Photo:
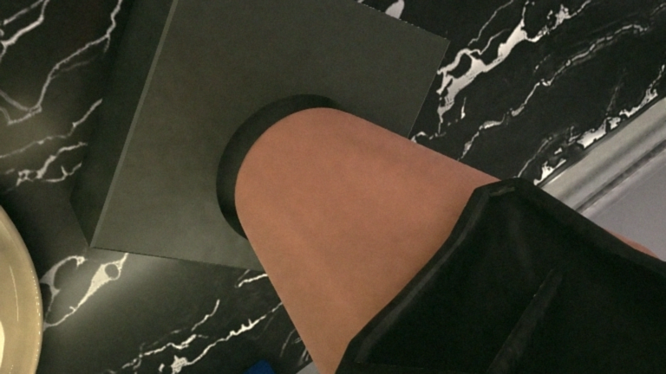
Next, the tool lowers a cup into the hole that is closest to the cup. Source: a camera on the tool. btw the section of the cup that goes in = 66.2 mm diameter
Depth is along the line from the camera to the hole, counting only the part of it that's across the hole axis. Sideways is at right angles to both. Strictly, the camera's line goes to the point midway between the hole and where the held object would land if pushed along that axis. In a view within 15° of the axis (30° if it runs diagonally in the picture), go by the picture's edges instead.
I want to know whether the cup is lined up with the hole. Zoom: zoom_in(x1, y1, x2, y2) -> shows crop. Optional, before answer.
zoom_in(90, 0, 440, 350)
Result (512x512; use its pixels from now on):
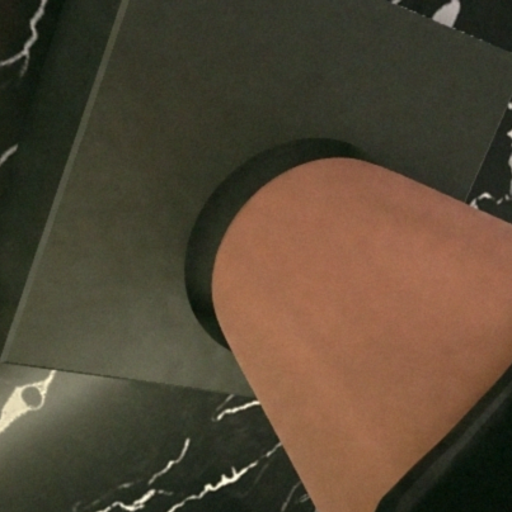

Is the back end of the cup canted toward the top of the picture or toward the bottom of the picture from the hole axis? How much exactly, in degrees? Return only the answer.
0°

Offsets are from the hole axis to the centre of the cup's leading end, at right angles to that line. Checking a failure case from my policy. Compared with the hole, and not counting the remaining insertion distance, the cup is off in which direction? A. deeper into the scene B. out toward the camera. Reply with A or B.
B

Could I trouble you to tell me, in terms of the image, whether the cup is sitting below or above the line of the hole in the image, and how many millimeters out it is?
Above, 1 mm

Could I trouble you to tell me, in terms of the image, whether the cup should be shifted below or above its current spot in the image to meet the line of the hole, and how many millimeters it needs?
Below, 1 mm
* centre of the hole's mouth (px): [300, 253]
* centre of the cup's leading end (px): [320, 266]
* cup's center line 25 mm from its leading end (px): [365, 309]
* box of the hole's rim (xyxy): [184, 138, 405, 360]
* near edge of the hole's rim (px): [221, 181]
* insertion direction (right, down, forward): [-0.46, -0.41, 0.79]
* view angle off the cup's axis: 37°
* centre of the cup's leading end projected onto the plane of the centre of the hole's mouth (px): [287, 237]
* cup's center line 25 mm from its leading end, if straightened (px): [366, 308]
